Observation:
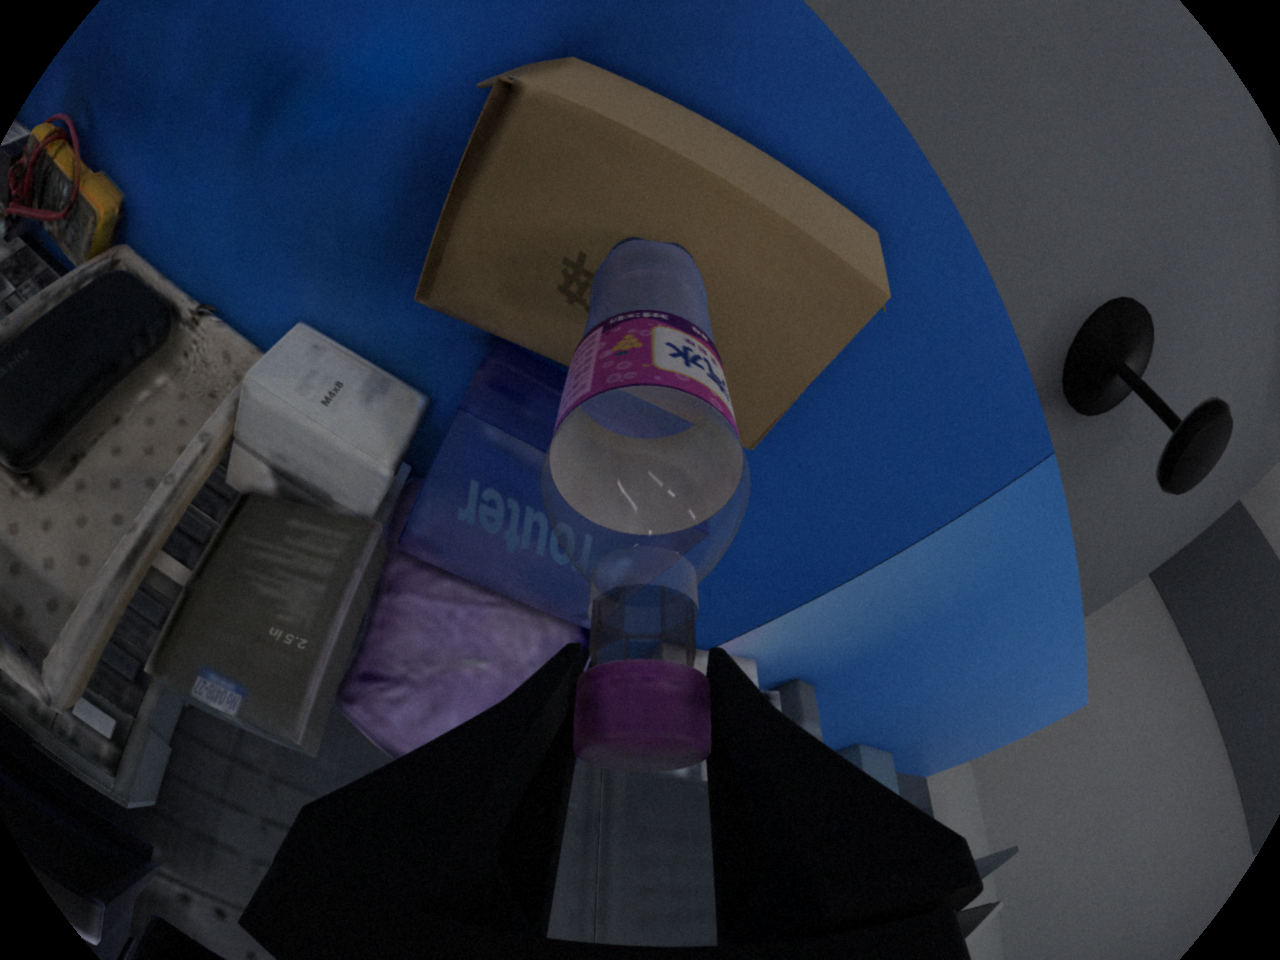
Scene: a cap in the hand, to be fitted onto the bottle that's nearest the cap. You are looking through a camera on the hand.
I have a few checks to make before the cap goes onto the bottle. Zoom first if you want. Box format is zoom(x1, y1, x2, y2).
zoom(520, 560, 730, 770)
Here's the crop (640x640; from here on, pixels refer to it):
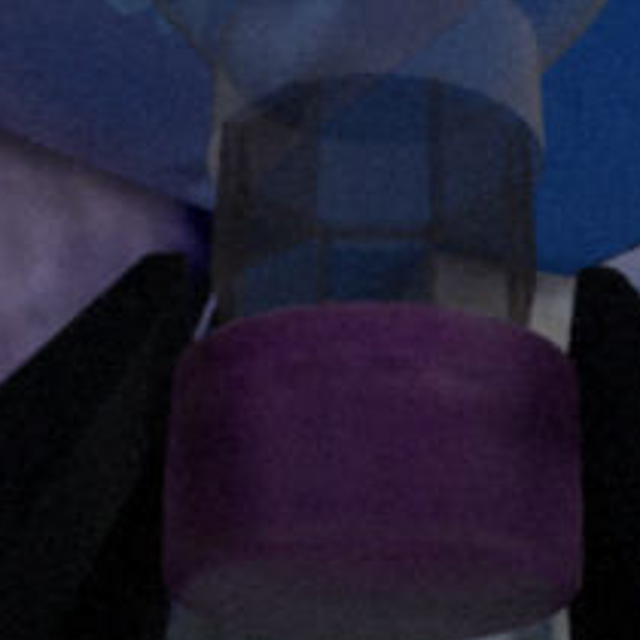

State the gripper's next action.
Move the cap 5.2 mm toward the viewer. Then push it straight on.
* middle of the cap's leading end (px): x=375, y=388
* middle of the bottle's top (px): x=374, y=305
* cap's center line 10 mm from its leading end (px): x=373, y=512
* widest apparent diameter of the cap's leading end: 408 px
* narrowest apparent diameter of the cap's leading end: 158 px
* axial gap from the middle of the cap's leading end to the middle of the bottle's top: 4.4 mm
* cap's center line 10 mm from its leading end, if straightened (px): x=373, y=512
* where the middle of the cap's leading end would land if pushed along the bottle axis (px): x=375, y=335
